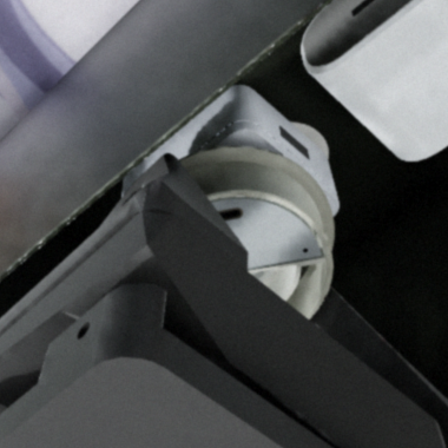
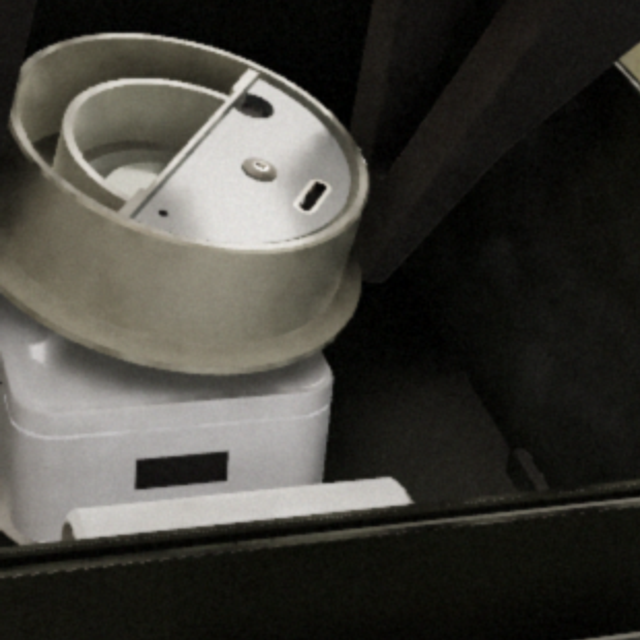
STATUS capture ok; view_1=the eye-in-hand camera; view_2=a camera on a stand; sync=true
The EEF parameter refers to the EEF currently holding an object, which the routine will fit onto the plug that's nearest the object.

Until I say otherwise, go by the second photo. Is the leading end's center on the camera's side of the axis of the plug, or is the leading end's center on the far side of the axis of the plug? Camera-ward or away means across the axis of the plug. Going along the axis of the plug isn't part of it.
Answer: Camera's side
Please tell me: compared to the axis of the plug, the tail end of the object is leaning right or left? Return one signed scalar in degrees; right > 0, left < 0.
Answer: 10
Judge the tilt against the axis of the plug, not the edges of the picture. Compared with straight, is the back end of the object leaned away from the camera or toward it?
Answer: Toward the camera
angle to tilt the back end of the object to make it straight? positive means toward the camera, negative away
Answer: -7°
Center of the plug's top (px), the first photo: [228, 219]
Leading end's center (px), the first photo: [231, 237]
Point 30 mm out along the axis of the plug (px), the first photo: [234, 298]
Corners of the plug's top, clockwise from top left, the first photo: [109, 230], [244, 121], [349, 208], [215, 298]
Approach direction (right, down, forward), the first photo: [-0.03, -0.66, 0.75]
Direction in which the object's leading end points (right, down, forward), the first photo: [-0.03, -0.48, 0.88]
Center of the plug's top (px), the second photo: [144, 297]
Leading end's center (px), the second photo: [163, 244]
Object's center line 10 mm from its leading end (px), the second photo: [179, 188]
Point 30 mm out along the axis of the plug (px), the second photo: [152, 109]
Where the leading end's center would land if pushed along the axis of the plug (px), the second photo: [160, 304]
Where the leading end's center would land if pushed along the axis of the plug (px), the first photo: [229, 212]
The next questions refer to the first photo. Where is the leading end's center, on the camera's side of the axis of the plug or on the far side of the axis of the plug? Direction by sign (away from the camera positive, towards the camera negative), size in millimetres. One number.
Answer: -2.8
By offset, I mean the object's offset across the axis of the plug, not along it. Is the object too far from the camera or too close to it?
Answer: Too close to the camera, by 2.8 mm.
